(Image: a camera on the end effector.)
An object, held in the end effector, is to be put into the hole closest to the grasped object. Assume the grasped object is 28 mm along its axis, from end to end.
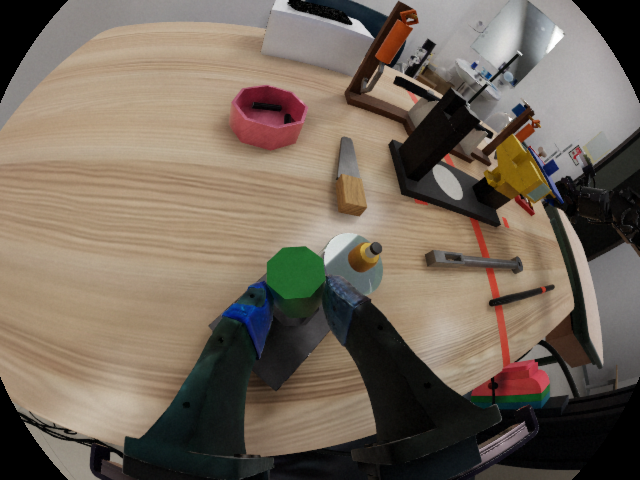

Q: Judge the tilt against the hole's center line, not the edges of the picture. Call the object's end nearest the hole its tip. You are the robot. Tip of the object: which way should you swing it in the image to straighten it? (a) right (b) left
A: b

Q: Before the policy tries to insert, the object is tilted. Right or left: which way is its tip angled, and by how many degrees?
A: Right, 17.8 degrees

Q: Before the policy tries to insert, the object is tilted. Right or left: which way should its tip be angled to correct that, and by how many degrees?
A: Left, 17.8 degrees

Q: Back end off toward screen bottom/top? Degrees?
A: Toward screen top, 8.4°

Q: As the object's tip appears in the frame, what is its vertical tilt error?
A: Tip tilted down
